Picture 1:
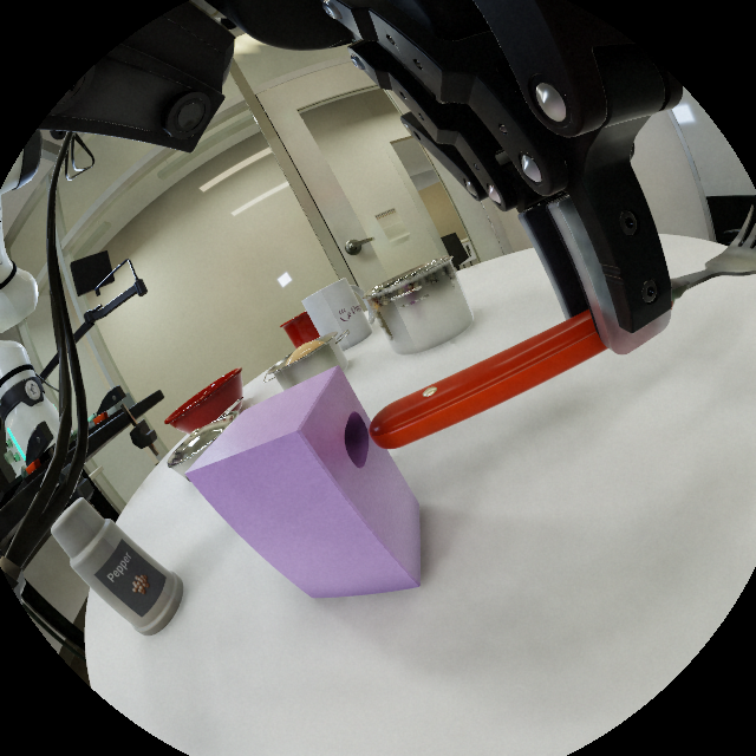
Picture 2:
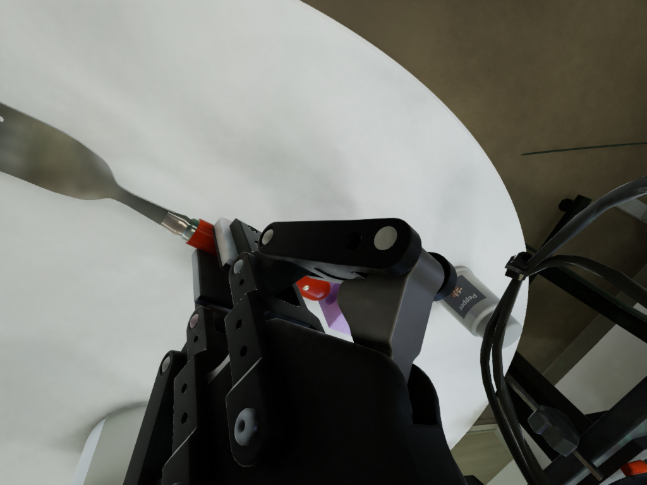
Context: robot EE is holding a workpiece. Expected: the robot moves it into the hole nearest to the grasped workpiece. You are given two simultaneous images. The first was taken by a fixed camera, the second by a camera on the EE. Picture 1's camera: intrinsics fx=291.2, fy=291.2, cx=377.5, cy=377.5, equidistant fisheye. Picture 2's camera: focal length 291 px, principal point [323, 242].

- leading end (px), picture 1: [371, 433]
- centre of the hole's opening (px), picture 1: [357, 438]
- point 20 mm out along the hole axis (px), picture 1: [428, 411]
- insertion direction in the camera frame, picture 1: [-0.89, 0.38, 0.24]
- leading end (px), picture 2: [327, 293]
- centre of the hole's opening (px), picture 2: [335, 292]
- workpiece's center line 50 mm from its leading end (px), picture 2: [263, 264]
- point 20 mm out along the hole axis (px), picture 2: [311, 281]
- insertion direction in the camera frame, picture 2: [0.76, 0.41, 0.51]
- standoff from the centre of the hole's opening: 2.4 mm
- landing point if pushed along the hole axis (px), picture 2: [329, 294]
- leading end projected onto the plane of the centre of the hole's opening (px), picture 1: [364, 436]
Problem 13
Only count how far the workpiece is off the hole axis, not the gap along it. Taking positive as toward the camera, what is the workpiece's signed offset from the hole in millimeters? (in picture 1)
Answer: -5.1 mm
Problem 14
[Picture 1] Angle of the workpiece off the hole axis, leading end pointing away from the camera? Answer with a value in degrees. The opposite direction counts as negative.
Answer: 4
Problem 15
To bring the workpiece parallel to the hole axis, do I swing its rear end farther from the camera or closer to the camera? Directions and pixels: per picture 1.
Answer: farther
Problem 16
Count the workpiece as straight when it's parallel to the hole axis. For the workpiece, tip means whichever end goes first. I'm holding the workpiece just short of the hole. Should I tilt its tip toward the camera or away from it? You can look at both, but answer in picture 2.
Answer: Toward the camera.
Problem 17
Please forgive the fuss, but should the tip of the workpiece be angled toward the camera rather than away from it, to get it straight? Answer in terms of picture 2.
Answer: Yes
